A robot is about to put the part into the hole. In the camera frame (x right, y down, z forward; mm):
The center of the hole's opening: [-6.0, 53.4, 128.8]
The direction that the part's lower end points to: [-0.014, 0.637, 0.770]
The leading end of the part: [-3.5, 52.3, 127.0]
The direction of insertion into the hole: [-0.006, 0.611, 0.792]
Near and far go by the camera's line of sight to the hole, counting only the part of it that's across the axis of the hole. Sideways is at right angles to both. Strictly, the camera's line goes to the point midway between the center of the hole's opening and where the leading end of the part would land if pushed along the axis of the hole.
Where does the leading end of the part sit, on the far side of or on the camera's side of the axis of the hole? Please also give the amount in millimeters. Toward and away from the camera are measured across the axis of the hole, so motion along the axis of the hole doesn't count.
0 mm

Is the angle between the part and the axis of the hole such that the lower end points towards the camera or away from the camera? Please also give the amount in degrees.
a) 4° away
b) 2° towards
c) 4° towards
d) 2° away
b

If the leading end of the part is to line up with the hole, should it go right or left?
left

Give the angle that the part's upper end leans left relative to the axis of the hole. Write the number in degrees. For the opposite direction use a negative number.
-1
